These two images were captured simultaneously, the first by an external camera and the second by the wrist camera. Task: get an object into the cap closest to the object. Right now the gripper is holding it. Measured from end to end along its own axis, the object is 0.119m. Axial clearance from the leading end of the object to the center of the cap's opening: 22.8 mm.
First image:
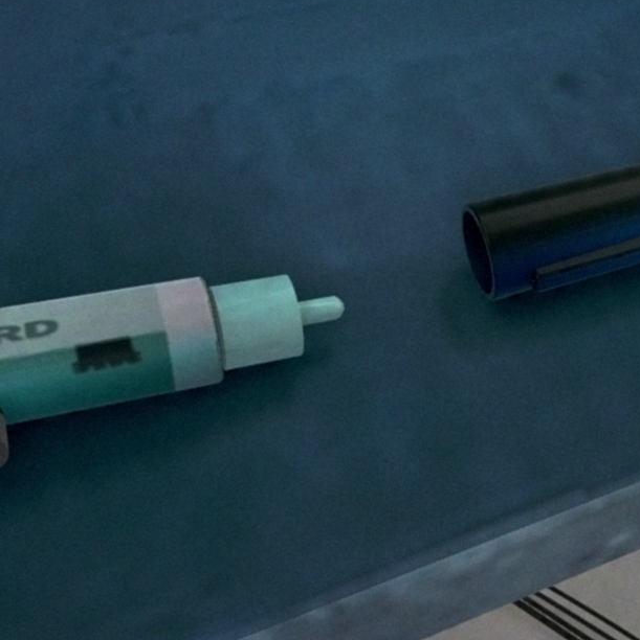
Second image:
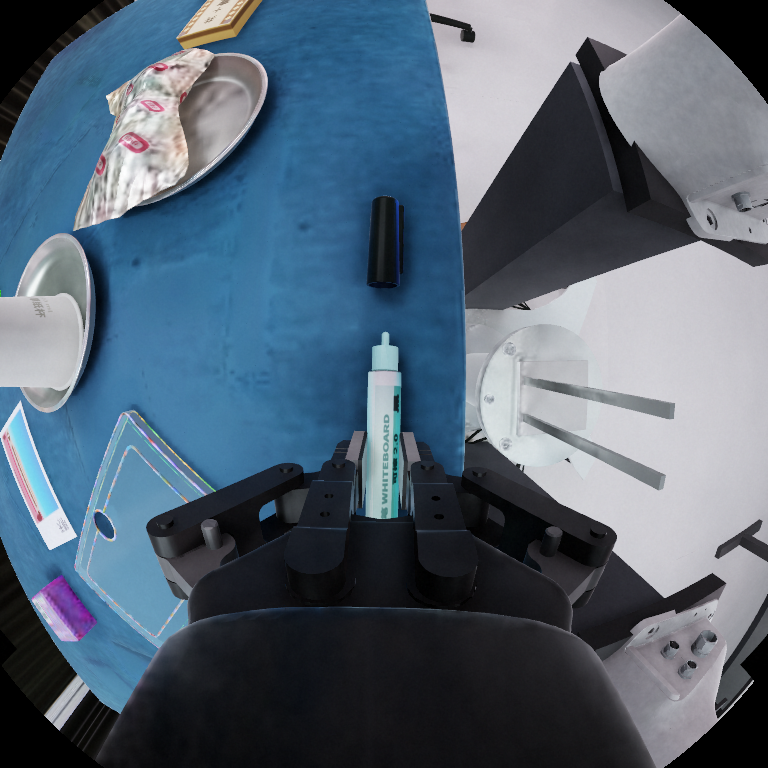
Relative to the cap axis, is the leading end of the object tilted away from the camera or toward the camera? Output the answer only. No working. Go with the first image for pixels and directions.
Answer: Away

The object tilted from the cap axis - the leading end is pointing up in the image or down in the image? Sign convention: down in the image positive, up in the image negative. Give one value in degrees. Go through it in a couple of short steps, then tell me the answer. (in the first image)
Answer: Leading end at [343, 305]
30 mm back along its center line: [139, 342]
If it were straight, that would be at [145, 361]
The difference has a component of 19.8 px up in the image
At about 6.87 px/mm, that's 19.8 / 6.87 = 2.9 mm
Its rear end leans asin(2.9 / 30) = 6° that way, so its leading end points down in the image
Answer: +6

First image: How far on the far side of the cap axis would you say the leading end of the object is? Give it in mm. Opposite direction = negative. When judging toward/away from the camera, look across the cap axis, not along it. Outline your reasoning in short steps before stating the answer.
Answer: The first image: leading end at [343, 305], cap at [477, 252]
The second image: leading end at [385, 331], cap at [383, 285]
Let g be the gap along the axis, d the offset away from the first image's camera, and s the offset downward in the first image
s ≈ 2.4 mm
In the first image it looks 22.2 mm out along the axis: 0.97 g + 0.23 d = 22.2
In the second image it looks 1.7 mm across the axis (right is positive): -0.63 d + 0.78 s = 1.7
Solving: g = 22.8 mm, d = 0.3 mm
Answer: +0.3
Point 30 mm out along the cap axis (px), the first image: [293, 303]
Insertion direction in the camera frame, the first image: [0.92, -0.28, 0.27]
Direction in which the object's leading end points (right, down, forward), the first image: [0.91, -0.18, 0.38]
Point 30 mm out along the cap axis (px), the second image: [381, 346]
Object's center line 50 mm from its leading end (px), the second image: [383, 435]
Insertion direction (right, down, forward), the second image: [0.02, -1.00, -0.09]
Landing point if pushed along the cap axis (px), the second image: [386, 286]
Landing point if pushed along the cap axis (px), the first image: [481, 267]

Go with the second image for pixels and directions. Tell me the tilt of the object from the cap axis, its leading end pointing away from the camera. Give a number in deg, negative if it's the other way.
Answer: +9

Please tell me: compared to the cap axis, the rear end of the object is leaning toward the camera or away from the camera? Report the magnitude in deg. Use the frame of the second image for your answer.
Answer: Toward, 9°
